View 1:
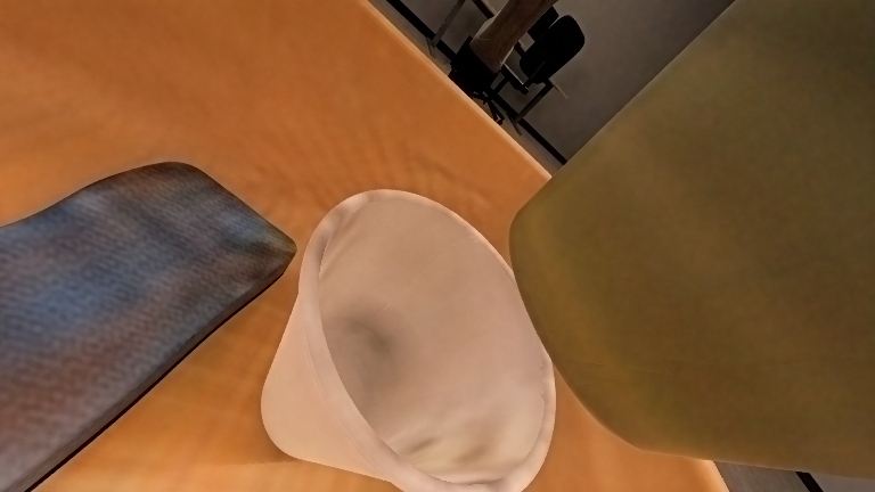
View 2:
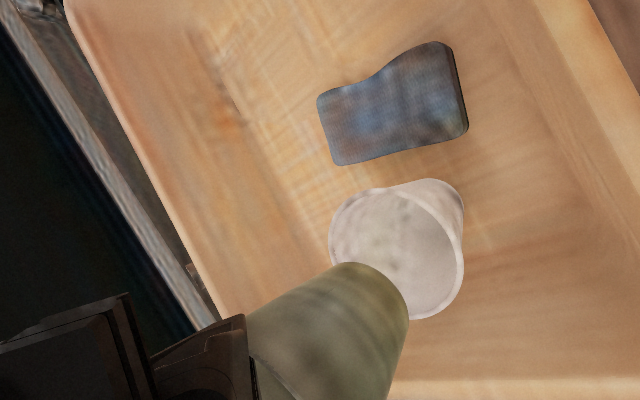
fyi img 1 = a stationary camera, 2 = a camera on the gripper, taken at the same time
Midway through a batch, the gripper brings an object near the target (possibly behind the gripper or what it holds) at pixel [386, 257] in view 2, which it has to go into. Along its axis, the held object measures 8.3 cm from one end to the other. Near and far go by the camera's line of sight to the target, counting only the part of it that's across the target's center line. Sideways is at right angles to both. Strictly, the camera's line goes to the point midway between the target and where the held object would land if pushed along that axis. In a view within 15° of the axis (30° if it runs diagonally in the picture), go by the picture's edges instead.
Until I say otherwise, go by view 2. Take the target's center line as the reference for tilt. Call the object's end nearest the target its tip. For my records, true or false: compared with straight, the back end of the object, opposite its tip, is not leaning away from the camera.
False

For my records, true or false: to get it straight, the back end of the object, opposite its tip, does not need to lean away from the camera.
True

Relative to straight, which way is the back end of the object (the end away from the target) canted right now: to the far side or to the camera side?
Far side

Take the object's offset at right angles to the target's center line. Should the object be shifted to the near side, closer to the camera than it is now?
Yes

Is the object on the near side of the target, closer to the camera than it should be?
No

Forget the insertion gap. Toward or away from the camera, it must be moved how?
Toward the camera
